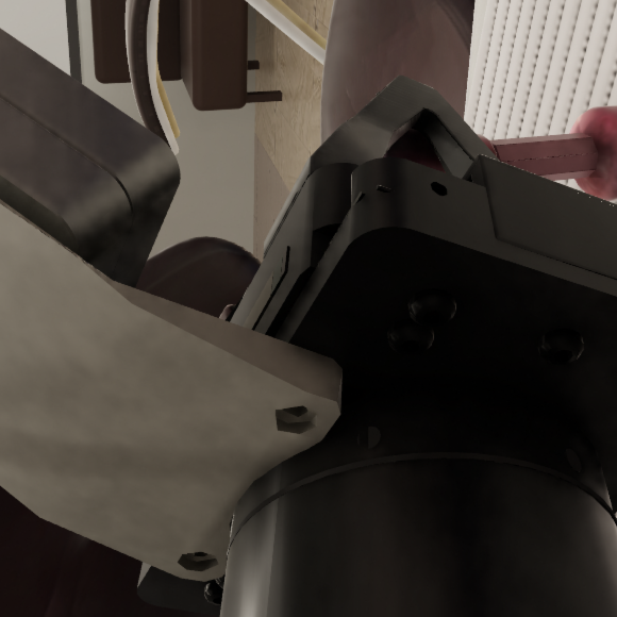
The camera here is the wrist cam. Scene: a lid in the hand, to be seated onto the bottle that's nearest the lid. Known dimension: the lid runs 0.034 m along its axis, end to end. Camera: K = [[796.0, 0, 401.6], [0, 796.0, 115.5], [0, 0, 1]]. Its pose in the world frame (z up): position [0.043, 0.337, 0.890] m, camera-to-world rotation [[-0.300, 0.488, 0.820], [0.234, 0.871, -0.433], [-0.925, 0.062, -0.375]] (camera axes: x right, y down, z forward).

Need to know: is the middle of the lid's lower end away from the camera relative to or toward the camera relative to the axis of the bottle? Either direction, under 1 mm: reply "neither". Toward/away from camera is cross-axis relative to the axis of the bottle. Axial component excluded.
neither
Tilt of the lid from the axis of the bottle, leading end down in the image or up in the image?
down
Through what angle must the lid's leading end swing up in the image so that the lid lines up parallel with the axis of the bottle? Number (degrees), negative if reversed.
9
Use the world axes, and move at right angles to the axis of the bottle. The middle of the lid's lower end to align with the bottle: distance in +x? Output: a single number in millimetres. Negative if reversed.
0.1
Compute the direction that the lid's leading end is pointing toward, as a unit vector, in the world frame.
[0.26, 0.06, -0.96]
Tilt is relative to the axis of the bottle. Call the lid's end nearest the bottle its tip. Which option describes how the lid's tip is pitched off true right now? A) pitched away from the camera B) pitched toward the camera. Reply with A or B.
A
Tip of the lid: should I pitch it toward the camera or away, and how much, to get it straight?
Toward, 12°
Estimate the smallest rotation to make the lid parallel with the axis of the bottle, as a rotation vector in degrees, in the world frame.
[-3, 15, 0]
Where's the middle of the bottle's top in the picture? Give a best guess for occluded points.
(489, 163)
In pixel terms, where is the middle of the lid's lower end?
(478, 165)
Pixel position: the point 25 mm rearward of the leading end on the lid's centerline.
(399, 156)
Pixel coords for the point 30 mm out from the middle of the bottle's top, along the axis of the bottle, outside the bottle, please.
(383, 174)
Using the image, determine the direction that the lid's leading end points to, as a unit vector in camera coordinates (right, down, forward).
[0.83, 0.12, 0.55]
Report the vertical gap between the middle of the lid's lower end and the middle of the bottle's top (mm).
3.4 mm
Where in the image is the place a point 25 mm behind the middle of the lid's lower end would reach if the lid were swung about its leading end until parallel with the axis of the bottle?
(390, 173)
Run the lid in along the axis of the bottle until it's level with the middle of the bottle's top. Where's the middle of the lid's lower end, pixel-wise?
(490, 164)
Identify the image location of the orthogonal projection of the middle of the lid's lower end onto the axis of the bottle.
(478, 164)
